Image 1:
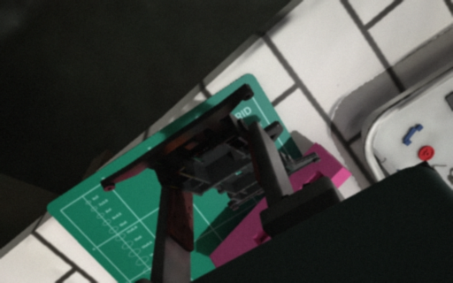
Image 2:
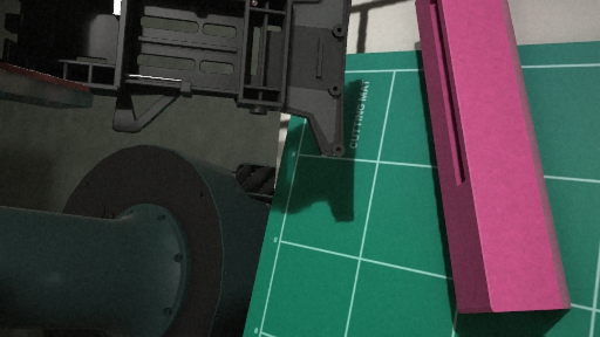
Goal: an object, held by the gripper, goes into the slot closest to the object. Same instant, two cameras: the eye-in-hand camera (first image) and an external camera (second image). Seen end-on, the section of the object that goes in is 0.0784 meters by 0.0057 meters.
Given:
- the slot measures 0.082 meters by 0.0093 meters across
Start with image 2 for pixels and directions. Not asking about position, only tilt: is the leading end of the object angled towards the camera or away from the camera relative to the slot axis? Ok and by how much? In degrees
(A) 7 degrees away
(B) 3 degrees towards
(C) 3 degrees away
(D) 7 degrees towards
A
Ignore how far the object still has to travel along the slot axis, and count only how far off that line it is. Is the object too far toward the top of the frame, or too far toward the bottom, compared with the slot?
Too far toward the top
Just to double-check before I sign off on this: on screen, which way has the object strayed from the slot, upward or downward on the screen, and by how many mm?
Upward, 9.6 mm
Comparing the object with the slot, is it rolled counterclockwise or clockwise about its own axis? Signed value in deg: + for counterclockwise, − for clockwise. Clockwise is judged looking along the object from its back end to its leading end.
-15
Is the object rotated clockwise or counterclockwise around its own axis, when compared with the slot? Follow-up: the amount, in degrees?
clockwise, 15 degrees
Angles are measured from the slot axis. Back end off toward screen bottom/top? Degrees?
Toward screen top, 8°
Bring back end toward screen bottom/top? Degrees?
Toward screen bottom, 8°
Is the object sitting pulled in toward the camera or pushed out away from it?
Pushed out away from the camera, 11.1 mm.
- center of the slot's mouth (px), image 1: [287, 208]
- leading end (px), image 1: [274, 183]
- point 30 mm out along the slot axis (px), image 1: [270, 202]
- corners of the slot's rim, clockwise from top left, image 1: [318, 169], [325, 177], [258, 246], [252, 238]
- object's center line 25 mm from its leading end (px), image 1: [263, 177]
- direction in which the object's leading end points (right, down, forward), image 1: [0.43, 0.25, 0.87]
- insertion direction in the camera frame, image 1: [0.57, 0.31, 0.76]
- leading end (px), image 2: [349, 62]
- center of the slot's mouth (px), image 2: [445, 83]
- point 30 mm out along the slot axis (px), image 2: [369, 86]
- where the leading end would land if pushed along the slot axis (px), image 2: [437, 59]
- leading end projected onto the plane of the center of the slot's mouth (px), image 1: [295, 192]
